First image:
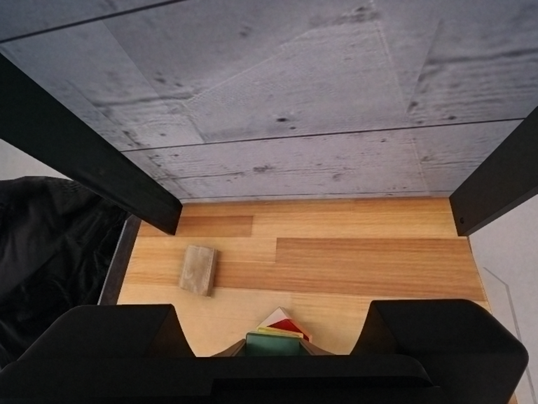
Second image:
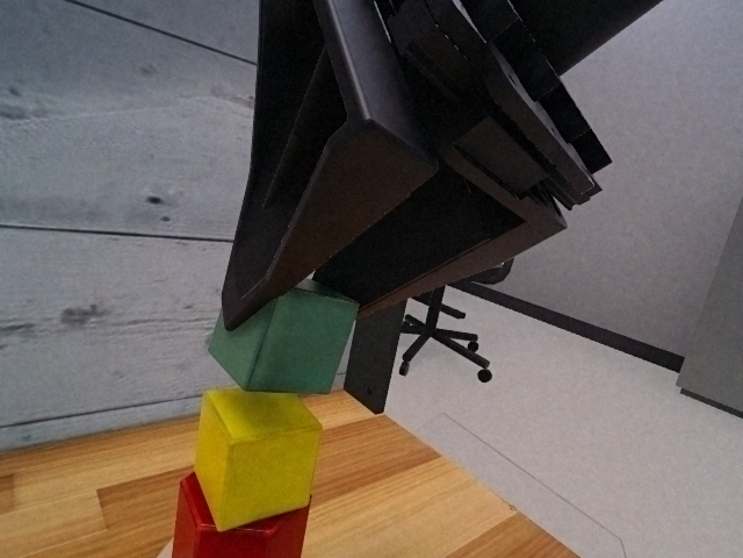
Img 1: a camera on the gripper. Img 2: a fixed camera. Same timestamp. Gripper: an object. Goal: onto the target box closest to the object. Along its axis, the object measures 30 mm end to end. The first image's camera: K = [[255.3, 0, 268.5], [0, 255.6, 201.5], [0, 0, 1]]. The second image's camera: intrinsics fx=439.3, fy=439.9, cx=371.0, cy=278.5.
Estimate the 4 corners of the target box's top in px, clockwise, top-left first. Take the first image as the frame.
[258, 327], [300, 336], [294, 389], [249, 378]

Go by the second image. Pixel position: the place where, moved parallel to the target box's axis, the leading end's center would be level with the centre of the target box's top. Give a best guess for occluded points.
[262, 407]

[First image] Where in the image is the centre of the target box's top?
[275, 356]

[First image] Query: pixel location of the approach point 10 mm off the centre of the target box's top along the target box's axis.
[272, 358]

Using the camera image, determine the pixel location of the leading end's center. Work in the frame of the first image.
[271, 359]

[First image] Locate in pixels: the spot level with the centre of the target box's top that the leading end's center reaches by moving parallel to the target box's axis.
[274, 357]

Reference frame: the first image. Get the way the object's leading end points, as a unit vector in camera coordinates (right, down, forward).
[0.00, 0.42, 0.91]

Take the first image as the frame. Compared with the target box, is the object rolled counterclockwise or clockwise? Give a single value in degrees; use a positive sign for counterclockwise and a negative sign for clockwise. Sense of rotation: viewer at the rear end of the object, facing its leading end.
5

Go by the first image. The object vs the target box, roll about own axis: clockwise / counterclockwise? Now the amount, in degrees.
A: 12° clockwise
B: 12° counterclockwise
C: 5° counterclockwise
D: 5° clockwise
C

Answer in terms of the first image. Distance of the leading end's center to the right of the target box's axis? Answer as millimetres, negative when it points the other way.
-0.2

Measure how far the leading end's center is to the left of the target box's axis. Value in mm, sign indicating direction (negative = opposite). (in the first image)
0.2

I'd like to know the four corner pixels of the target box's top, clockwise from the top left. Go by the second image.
[203, 389], [286, 381], [324, 425], [230, 441]

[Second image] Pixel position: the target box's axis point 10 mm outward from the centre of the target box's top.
[267, 377]

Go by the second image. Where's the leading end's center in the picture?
[267, 374]

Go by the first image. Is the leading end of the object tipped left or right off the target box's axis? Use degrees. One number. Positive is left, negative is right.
12

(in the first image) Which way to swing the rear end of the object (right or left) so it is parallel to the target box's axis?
Left

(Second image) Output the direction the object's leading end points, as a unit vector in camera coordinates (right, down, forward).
[-0.32, 0.94, 0.05]

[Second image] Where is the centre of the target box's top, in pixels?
[262, 407]
